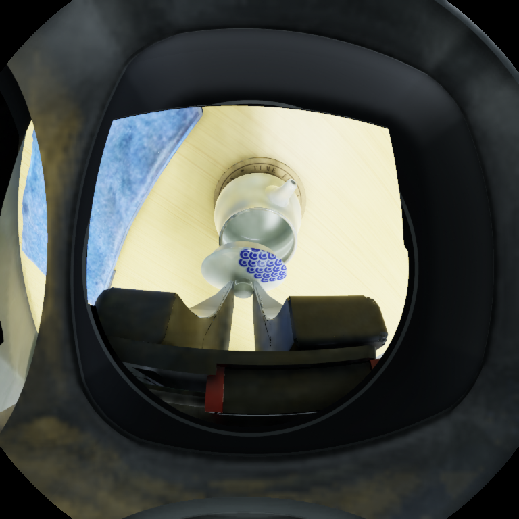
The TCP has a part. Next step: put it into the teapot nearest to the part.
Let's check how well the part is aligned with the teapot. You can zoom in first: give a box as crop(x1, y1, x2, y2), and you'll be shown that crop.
crop(150, 140, 340, 330)
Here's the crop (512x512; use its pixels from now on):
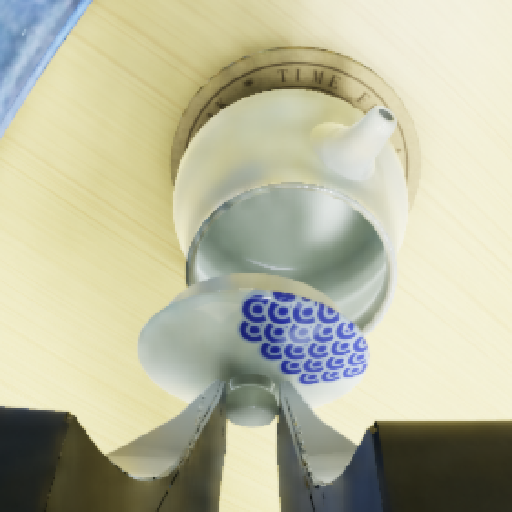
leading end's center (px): [254, 328]
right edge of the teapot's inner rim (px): [390, 285]
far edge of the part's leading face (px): [255, 374]
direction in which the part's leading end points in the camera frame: [0.00, -0.82, 0.58]
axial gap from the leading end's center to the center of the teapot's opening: 11.8 mm
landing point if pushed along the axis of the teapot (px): [256, 305]
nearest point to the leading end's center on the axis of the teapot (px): [291, 305]
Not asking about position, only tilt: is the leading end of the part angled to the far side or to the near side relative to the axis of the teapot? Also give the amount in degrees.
near side, 18°
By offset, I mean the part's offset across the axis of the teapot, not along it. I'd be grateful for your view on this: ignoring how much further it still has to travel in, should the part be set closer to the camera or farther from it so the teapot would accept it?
closer
